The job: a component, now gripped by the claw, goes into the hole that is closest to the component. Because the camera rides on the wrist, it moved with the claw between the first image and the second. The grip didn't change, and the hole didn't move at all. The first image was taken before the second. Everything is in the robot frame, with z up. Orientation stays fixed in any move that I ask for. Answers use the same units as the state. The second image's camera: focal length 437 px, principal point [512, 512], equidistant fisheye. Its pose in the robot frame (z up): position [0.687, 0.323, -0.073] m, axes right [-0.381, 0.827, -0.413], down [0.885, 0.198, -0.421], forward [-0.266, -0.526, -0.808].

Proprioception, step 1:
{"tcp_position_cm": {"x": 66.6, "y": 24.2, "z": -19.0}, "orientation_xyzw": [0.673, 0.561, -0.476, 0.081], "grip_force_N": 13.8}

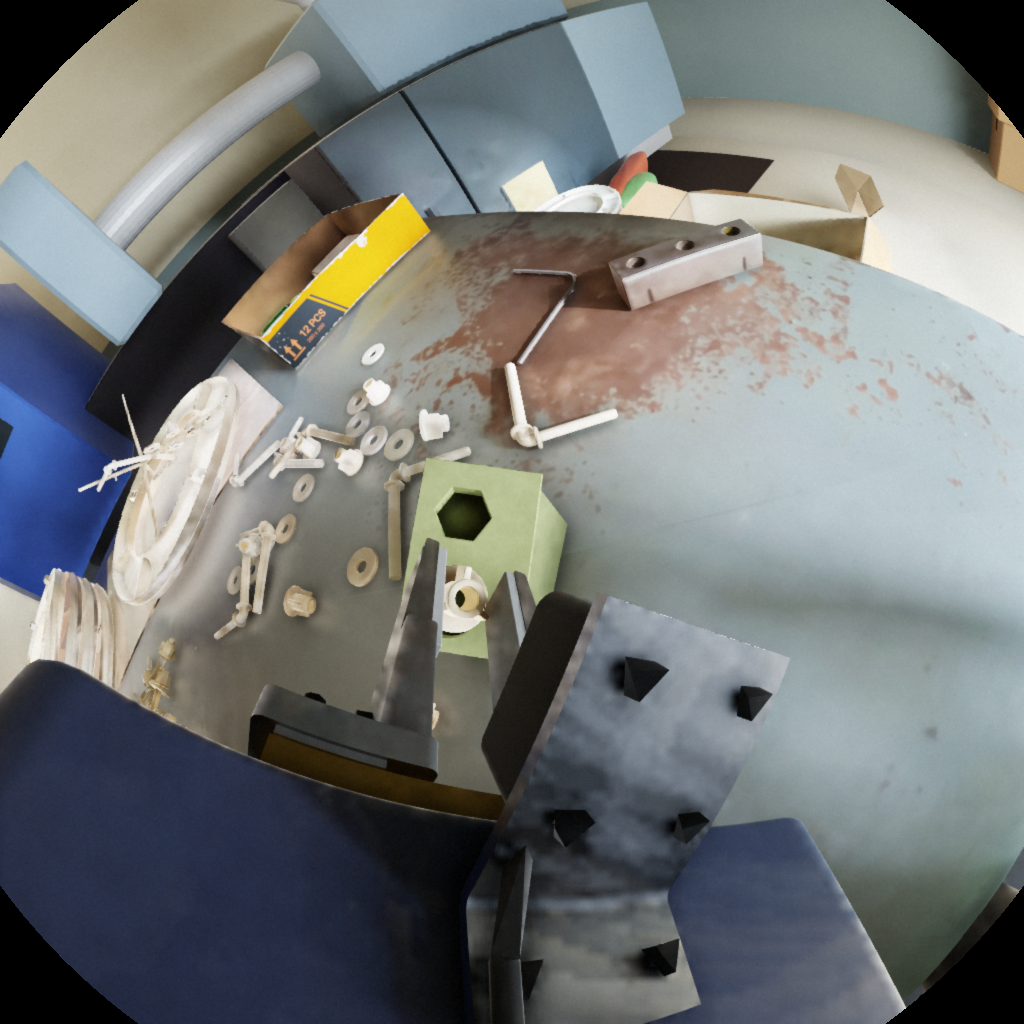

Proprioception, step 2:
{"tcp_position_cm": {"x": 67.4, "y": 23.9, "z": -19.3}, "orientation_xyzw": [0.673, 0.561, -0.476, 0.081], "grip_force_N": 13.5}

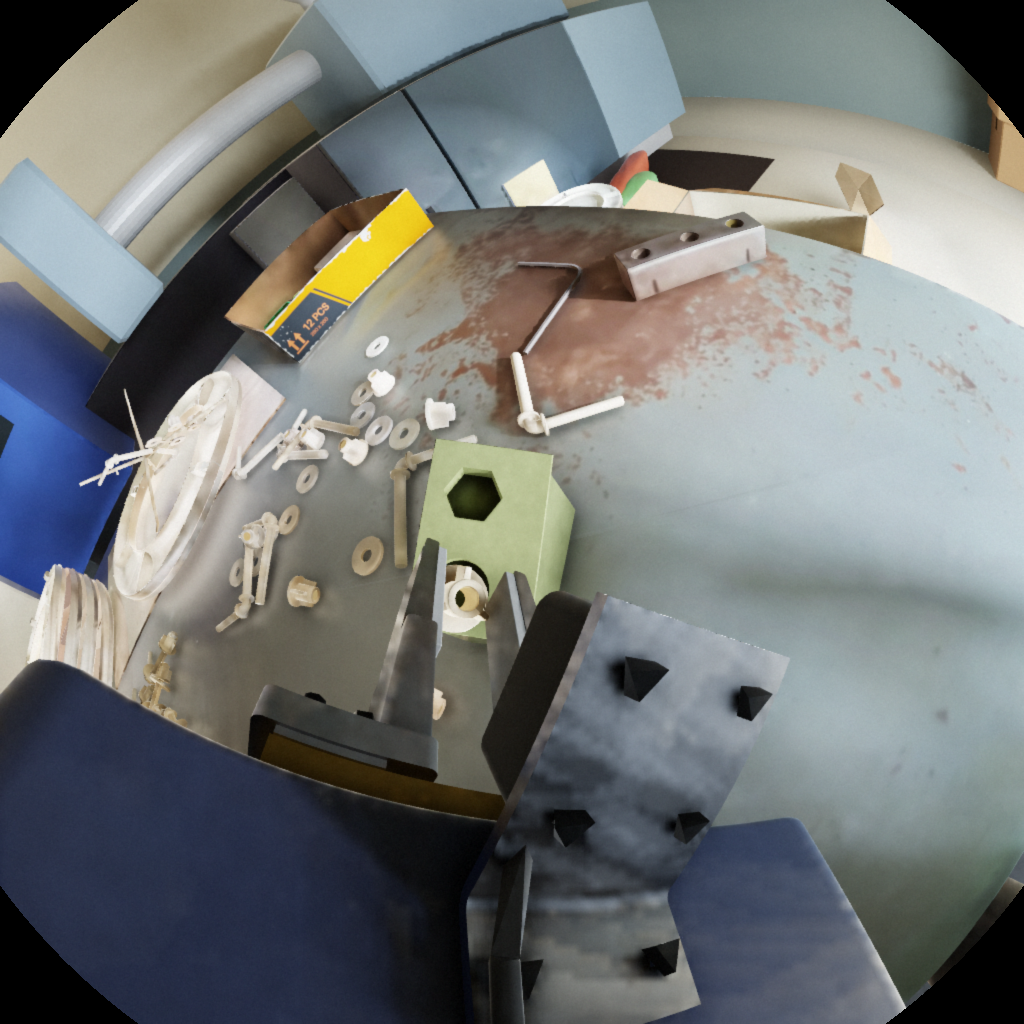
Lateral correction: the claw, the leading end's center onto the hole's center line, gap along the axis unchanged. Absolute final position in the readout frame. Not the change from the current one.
{"x": 67.1, "y": 23.8, "z": -19.2}
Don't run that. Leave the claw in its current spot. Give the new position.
{"x": 67.4, "y": 23.9, "z": -19.3}
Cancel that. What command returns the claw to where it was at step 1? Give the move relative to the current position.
{"x": -0.8, "y": 0.3, "z": 0.3}
